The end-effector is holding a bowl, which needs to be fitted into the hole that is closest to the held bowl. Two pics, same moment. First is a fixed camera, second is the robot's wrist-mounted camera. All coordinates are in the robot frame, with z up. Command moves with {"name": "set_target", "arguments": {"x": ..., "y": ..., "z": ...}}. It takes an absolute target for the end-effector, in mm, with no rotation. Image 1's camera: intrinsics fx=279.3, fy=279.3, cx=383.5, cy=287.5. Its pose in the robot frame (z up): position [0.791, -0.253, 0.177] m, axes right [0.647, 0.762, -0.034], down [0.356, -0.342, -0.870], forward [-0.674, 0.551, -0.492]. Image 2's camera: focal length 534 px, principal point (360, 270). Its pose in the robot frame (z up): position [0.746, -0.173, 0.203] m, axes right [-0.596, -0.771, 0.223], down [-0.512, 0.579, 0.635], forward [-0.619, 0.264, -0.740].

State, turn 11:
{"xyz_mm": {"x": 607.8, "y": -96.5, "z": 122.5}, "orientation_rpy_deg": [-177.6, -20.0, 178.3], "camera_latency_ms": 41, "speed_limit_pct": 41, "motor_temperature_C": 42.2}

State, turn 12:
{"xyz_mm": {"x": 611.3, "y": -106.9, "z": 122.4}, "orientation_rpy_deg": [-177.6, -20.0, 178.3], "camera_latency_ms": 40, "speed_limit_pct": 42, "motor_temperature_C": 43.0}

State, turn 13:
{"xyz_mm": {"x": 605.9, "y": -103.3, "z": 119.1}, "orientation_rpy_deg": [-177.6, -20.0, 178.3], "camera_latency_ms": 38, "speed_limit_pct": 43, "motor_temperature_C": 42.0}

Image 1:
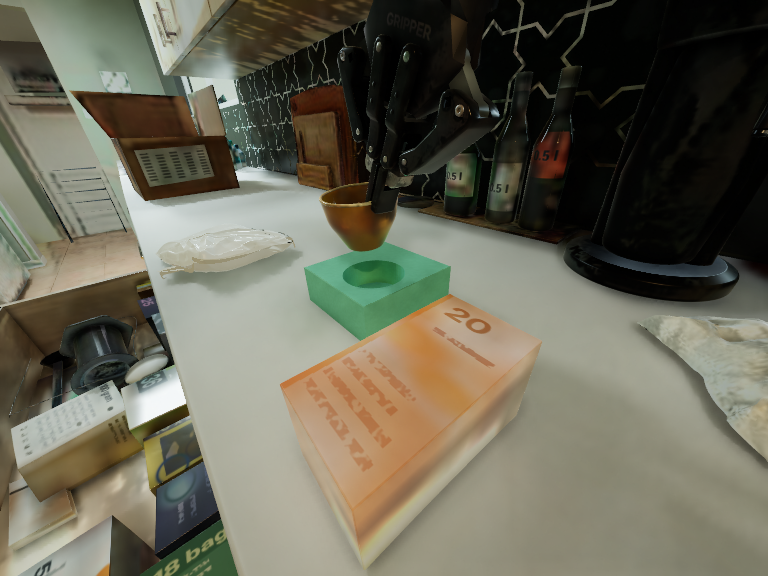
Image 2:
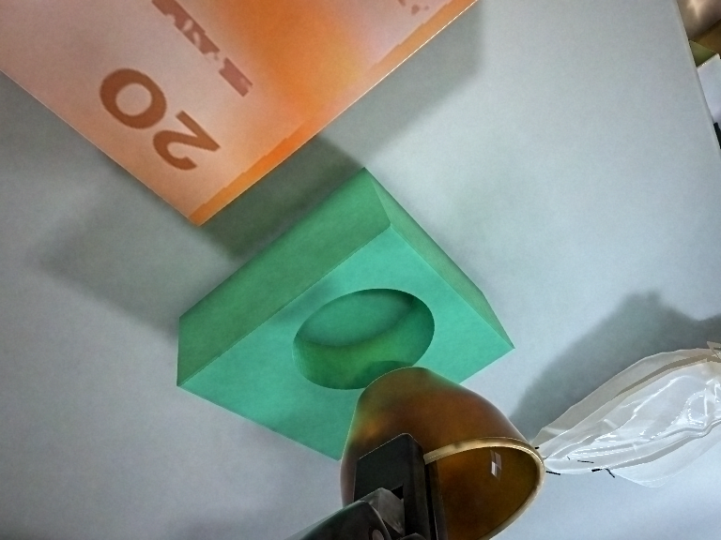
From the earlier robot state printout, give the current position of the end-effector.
{"x": 605.9, "y": -103.3, "z": 119.1}
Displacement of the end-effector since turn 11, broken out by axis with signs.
{"x": -1.9, "y": -6.8, "z": -3.4}
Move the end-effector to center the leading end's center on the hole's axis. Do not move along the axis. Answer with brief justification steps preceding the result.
Now at {"x": 605.9, "y": -103.3, "z": 119.1}
Move by {"x": 1.8, "y": 6.2, "z": 0.0}
x: 605.9 + 1.8 = 607.7
y: -103.3 + 6.2 = -97.1
z: 119.1 + 0.0 = 119.1
Answer: {"name": "set_target", "arguments": {"x": 607.7, "y": -97.1, "z": 119.1}}
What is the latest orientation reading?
[-177.6, -20.0, 178.3]
